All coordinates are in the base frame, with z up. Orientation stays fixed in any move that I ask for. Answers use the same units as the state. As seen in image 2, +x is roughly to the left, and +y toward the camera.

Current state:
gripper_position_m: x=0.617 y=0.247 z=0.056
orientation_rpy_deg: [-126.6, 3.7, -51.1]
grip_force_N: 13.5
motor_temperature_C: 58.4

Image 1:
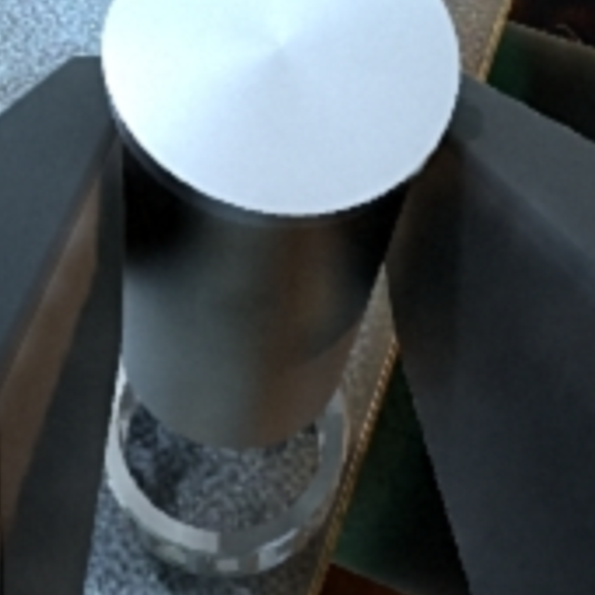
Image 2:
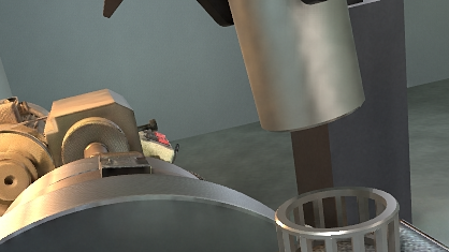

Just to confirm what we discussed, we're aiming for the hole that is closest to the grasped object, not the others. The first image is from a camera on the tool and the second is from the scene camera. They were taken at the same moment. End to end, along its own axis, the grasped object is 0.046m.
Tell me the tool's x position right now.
0.617 m
